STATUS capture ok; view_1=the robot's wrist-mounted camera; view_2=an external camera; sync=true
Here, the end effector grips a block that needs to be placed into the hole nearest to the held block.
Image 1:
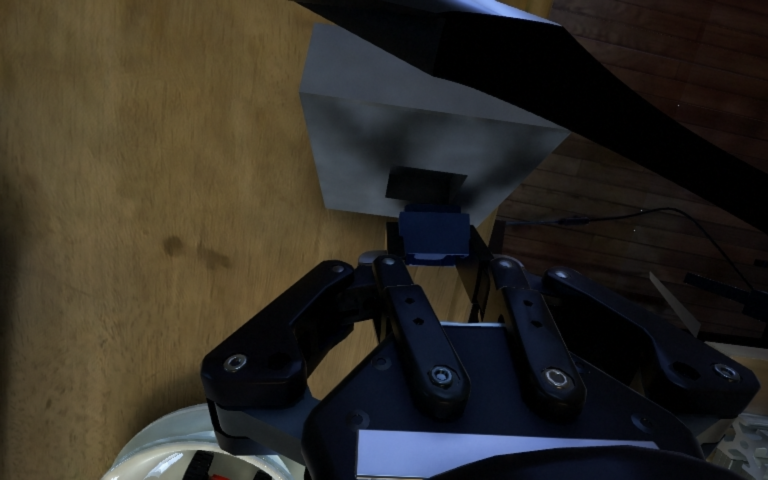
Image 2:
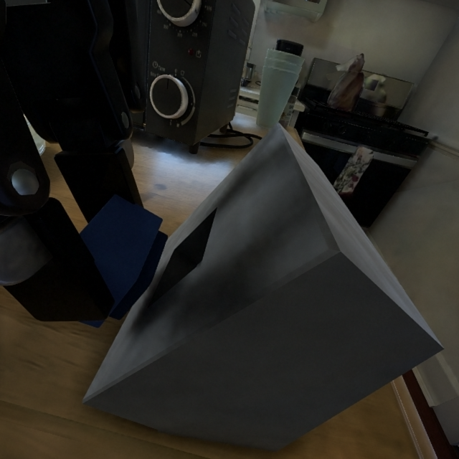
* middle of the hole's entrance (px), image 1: (422, 187)
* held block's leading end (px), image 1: (429, 213)
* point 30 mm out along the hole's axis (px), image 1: (417, 249)
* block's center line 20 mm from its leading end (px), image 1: (429, 252)
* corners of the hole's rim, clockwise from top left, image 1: (391, 164), (468, 175), (448, 206), (384, 197)
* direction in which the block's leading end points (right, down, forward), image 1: [0.03, -0.97, 0.25]
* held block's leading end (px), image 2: (145, 275)
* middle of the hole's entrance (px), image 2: (184, 254)
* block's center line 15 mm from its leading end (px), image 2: (105, 257)
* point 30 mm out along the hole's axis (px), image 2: (112, 205)
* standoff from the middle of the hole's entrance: 6.6 mm
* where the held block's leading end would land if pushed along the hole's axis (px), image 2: (160, 284)
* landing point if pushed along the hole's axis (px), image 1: (430, 201)
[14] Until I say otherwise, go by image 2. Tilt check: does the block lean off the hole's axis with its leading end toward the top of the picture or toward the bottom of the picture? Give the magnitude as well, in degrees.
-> up, 6 degrees
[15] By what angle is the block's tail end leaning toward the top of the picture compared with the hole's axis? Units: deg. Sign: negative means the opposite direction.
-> -6
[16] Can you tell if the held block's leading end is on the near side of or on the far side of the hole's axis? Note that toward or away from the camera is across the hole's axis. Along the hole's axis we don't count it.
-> far side
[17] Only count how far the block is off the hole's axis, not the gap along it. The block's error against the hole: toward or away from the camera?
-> Away
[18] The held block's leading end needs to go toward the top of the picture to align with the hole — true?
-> yes
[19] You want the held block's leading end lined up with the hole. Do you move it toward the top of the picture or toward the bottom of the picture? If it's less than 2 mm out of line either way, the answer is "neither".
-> up
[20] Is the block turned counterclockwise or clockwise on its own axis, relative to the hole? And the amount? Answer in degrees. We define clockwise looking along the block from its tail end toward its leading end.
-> counterclockwise, 3 degrees
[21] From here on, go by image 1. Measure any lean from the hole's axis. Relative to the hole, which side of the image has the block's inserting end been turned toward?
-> Left
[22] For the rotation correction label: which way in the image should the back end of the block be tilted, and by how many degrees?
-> Left, 4°
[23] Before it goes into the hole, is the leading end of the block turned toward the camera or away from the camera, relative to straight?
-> toward
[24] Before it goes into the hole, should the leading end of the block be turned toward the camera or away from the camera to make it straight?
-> away
